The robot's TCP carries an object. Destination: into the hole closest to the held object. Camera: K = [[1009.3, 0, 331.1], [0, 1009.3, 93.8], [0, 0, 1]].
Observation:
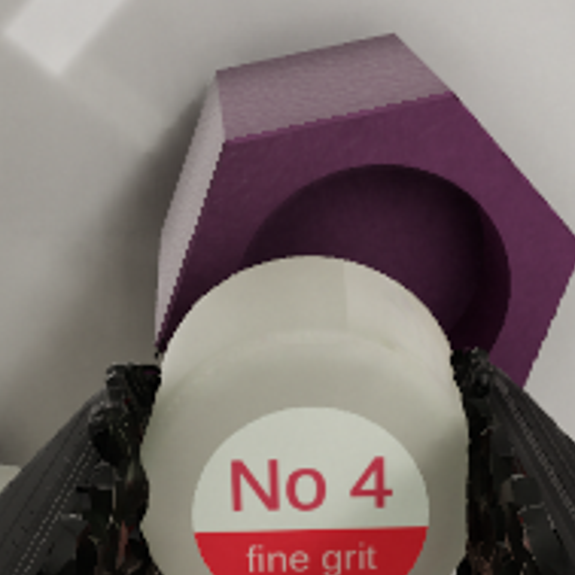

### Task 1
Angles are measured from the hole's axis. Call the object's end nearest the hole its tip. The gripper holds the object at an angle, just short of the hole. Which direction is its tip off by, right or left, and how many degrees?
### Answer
Right, 6 degrees

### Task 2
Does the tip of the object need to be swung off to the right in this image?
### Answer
No.

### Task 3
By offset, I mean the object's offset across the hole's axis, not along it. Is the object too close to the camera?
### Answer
No.

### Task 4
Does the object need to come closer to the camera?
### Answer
Yes.

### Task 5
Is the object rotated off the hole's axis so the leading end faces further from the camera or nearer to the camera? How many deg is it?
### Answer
further, 6°

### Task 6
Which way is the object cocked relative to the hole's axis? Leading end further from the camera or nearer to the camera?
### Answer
further

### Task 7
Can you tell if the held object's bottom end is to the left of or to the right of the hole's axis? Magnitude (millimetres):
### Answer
left, 10 mm

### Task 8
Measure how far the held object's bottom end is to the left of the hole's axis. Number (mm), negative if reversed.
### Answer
10
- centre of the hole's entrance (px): [374, 297]
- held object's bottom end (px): [309, 397]
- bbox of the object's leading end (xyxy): [158, 255, 458, 532]
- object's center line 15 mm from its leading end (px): [308, 481]
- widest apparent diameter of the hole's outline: 281 px
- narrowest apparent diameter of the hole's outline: 252 px
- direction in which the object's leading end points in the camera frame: [-0.02, -0.19, 0.98]
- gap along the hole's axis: 14 mm
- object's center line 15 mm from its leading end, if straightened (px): [329, 491]
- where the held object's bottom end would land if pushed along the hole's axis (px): [294, 331]
